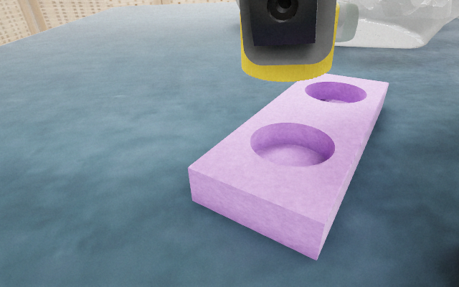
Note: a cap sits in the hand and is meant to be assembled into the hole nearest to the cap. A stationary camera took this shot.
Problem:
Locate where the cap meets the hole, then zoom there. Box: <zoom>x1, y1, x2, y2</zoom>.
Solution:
<zoom>140, 30, 330, 220</zoom>
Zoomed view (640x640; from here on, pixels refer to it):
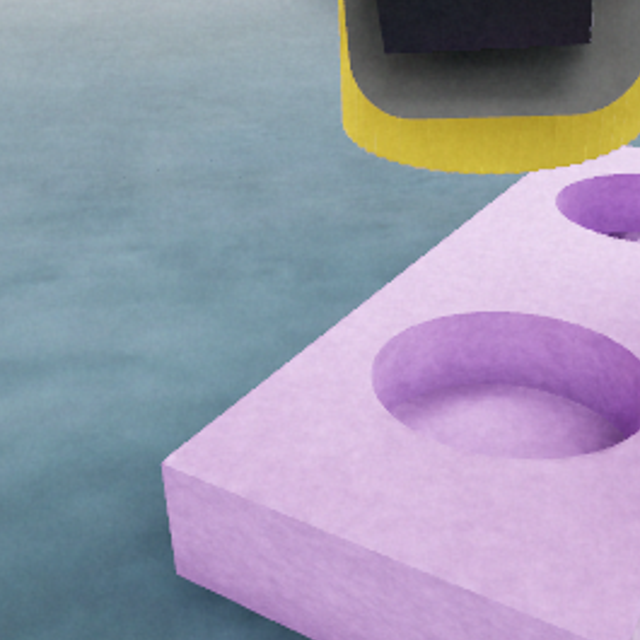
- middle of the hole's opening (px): (510, 375)
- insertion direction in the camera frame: [0.03, 0.85, 0.53]
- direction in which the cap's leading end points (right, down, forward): [0.07, 0.81, 0.58]
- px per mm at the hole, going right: 8.8
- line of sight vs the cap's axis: 70°
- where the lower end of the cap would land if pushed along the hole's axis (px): (469, 370)
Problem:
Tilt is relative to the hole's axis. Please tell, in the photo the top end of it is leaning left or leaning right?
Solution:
left
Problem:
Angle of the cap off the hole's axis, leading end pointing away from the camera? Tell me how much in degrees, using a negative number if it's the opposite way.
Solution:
4
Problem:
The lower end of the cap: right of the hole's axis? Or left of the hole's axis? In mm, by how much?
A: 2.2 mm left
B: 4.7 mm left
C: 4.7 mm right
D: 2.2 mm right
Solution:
B
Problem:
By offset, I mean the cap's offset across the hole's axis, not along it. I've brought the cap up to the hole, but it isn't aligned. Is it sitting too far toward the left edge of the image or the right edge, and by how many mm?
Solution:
The left edge, 4.7 mm
